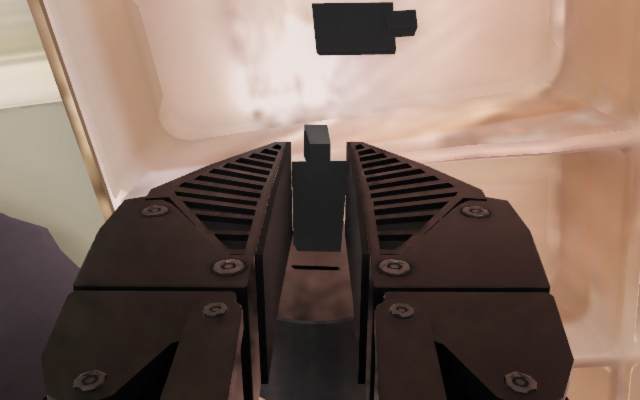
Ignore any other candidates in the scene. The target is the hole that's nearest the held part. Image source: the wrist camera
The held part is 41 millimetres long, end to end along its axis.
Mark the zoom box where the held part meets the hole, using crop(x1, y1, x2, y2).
crop(220, 70, 450, 300)
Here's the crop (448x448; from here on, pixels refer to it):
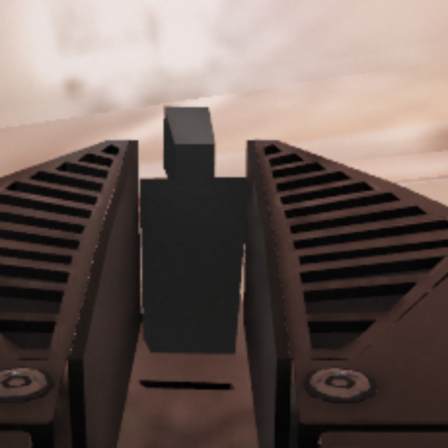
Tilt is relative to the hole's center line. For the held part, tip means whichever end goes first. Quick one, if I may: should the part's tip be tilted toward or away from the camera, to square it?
Toward
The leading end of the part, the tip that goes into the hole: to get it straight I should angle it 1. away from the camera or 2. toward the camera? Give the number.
2
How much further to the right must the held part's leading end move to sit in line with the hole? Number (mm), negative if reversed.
-0.5
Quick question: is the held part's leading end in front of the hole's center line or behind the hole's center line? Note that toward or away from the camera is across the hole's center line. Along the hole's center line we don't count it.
in front
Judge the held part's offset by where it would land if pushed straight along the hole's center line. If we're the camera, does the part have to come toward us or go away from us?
away from us
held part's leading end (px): (190, 355)
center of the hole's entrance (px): (187, 385)
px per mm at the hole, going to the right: 6.5
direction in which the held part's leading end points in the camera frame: [-0.01, 0.80, 0.60]
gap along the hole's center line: 6.2 mm
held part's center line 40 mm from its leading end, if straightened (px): (189, 93)
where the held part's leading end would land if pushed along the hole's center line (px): (190, 391)
